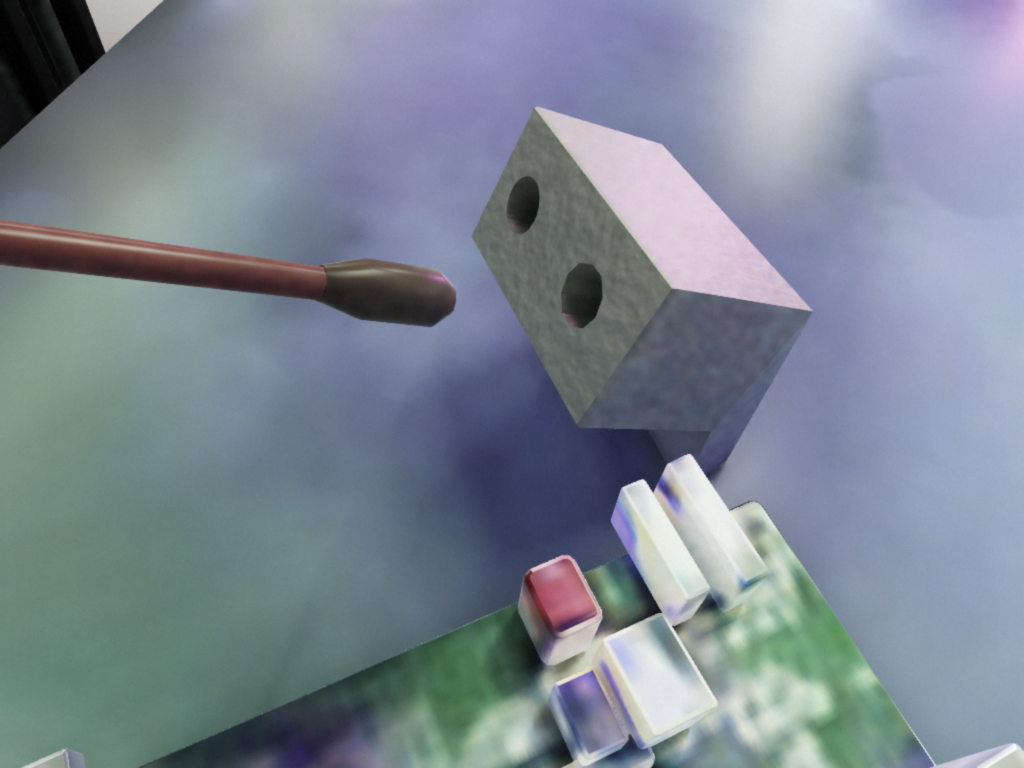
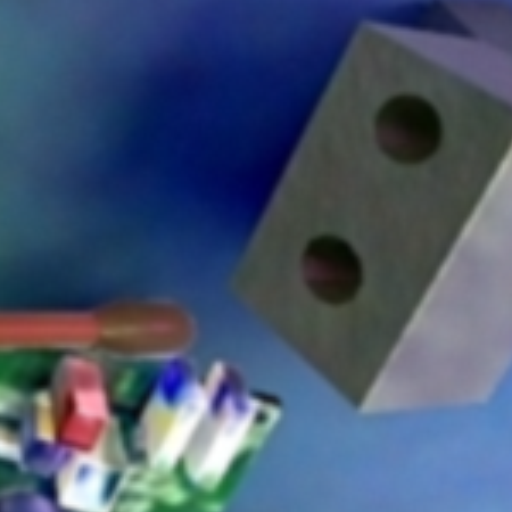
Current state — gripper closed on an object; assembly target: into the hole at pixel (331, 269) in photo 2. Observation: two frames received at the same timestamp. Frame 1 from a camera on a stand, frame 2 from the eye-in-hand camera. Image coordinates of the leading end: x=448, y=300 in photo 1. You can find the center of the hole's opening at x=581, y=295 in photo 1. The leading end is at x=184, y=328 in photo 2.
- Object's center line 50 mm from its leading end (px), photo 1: x=70, y=251
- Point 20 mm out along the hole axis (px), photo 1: x=488, y=281
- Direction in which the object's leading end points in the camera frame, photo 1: [0.83, 0.05, 0.55]
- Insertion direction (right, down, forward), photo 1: [0.83, 0.05, 0.56]
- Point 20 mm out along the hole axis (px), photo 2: x=251, y=269
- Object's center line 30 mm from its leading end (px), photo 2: x=39, y=330
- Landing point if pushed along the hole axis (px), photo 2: x=317, y=324
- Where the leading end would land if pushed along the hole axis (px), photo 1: x=611, y=320
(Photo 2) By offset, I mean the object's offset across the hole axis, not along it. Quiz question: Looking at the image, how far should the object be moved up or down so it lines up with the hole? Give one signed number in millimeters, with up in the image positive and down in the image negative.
+9.2 mm
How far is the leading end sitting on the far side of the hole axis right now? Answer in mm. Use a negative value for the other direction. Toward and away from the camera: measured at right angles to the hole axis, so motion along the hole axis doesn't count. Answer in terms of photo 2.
4.3
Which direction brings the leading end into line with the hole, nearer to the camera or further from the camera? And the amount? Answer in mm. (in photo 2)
Nearer, 4.3 mm
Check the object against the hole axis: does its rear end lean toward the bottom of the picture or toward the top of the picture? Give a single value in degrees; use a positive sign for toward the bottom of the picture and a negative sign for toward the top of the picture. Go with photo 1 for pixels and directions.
0
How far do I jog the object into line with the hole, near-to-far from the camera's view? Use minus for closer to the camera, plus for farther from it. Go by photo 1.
+9.4 mm
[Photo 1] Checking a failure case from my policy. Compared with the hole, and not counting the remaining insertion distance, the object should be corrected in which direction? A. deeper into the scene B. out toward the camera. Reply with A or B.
A
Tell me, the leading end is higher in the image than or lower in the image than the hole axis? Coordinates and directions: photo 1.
Lower
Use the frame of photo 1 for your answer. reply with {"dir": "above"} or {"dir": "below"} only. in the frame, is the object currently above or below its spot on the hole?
{"dir": "below"}
